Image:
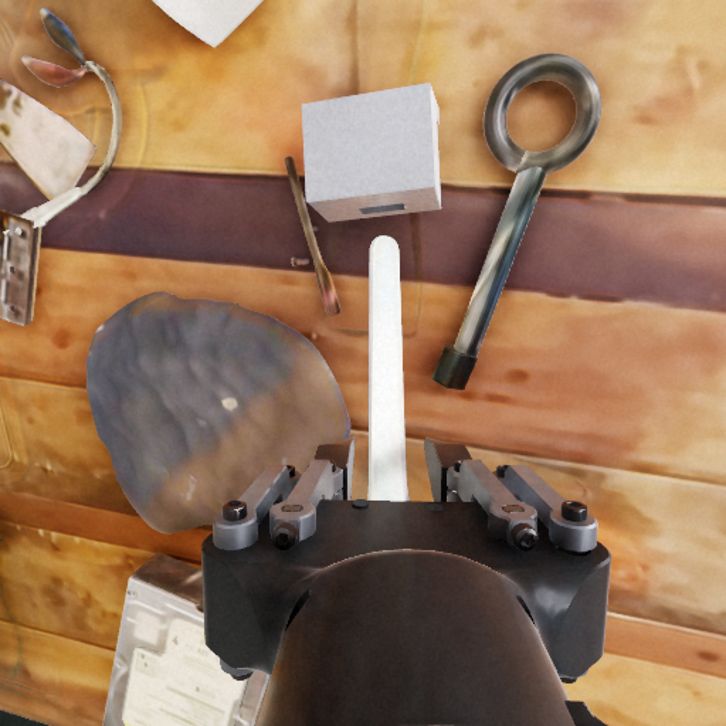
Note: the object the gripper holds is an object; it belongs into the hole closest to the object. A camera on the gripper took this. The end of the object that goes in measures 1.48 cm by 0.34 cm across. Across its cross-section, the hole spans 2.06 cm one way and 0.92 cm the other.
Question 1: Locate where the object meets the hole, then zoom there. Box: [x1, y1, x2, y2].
[310, 190, 490, 370]
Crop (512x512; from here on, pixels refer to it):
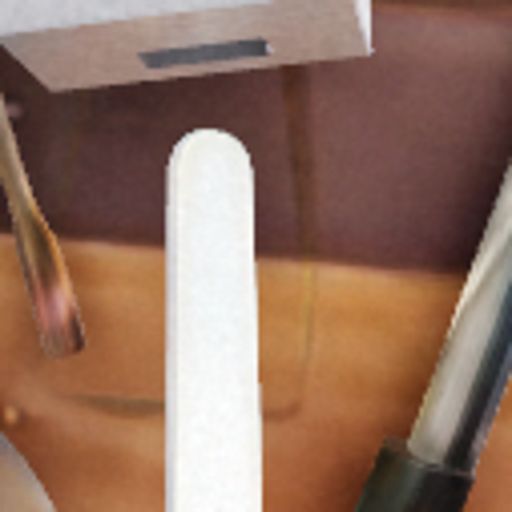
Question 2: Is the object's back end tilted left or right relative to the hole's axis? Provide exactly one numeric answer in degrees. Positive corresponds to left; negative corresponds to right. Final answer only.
2
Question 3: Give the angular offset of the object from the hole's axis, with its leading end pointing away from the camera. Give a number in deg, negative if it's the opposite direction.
0
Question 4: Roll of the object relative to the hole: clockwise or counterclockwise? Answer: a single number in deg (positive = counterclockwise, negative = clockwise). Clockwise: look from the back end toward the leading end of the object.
-39
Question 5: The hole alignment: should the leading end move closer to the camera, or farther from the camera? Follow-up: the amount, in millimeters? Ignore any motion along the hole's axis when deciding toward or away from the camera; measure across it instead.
0 mm
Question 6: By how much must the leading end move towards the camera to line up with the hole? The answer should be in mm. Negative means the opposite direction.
0
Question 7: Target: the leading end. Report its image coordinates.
[209, 130]
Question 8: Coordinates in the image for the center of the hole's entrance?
[205, 53]
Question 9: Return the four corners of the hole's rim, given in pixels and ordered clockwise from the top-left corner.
[135, 53], [265, 37], [273, 54], [148, 69]
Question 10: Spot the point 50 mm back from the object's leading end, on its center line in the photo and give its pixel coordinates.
[215, 445]
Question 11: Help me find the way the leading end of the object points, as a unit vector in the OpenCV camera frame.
[-0.02, -1.00, 0.02]
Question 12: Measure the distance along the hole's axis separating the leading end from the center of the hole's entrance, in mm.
12 mm
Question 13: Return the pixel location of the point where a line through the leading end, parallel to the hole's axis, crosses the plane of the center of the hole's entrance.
[205, 54]
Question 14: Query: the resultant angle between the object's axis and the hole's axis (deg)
2 deg
